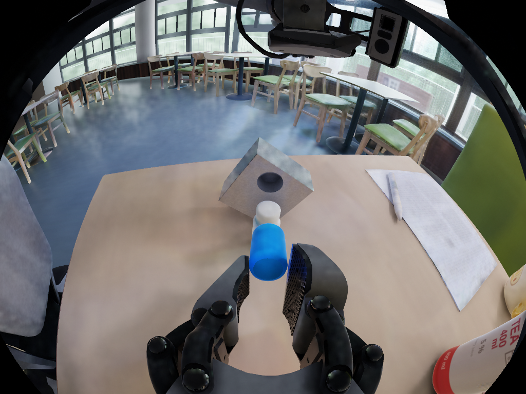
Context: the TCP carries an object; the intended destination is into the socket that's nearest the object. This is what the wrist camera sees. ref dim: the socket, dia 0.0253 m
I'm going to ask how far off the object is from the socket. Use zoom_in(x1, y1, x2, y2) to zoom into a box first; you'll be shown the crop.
zoom_in(170, 130, 350, 310)
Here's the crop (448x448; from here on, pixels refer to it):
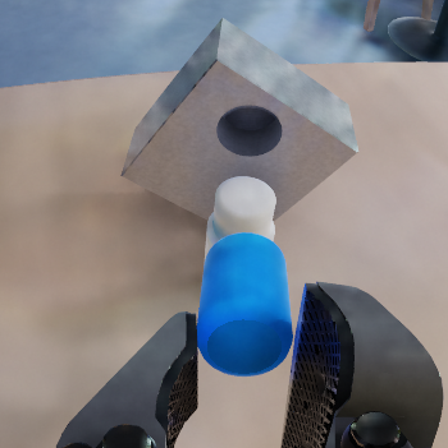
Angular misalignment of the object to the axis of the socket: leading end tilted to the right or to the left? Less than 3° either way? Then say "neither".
neither
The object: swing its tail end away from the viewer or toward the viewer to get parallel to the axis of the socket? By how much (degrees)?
away, 21°
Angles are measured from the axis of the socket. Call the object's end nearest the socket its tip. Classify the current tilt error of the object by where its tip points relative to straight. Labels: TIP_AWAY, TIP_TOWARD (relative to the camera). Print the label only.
TIP_AWAY
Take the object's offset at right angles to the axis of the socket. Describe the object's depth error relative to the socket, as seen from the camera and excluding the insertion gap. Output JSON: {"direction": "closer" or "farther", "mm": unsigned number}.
{"direction": "farther", "mm": 1.9}
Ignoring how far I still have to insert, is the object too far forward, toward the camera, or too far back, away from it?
It's too far back.
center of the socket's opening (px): (249, 131)
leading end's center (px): (245, 267)
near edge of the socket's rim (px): (250, 105)
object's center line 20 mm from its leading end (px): (244, 308)
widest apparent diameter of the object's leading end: 82 px
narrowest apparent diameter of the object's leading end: 67 px
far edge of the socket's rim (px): (248, 156)
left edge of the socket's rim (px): (216, 130)
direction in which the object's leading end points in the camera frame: [0.03, -0.38, 0.93]
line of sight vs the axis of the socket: 39°
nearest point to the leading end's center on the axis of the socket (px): (244, 263)
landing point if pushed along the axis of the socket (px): (249, 135)
